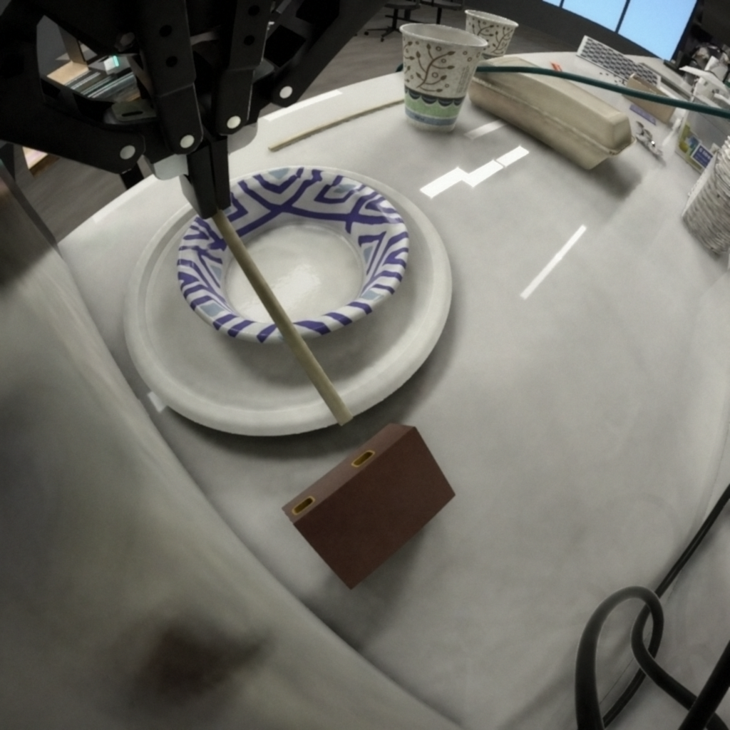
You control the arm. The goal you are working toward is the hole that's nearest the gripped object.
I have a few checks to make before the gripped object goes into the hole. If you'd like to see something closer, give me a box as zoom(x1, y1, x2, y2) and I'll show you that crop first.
zoom(290, 380, 410, 500)
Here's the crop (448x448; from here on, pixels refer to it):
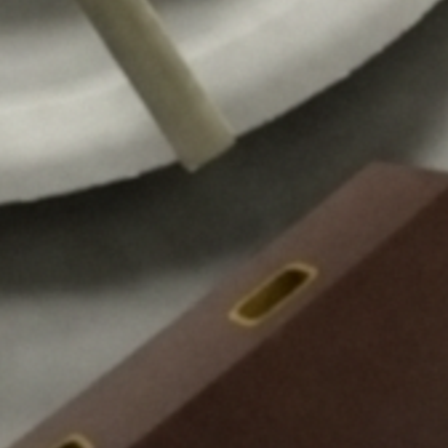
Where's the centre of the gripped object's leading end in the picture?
(211, 153)
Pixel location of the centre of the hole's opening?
(272, 293)
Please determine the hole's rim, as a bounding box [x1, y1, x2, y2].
[236, 267, 310, 320]
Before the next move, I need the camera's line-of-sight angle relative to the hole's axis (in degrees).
68°
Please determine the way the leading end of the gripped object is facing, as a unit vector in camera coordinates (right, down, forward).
[0.52, 0.84, 0.16]
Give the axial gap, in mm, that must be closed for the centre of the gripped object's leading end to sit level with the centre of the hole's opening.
15.7 mm
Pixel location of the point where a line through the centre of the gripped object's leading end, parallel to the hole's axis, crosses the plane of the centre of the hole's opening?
(286, 268)
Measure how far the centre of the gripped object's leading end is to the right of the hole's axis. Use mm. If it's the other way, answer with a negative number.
2.8
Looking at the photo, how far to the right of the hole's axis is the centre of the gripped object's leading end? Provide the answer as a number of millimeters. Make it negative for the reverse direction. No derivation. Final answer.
2.8
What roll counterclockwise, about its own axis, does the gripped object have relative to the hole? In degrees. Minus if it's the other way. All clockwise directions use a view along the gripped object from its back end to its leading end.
-23
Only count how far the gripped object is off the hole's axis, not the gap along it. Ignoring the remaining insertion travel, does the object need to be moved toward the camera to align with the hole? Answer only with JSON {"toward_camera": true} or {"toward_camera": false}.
{"toward_camera": true}
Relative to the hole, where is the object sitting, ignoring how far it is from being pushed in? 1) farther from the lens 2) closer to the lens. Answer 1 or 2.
1
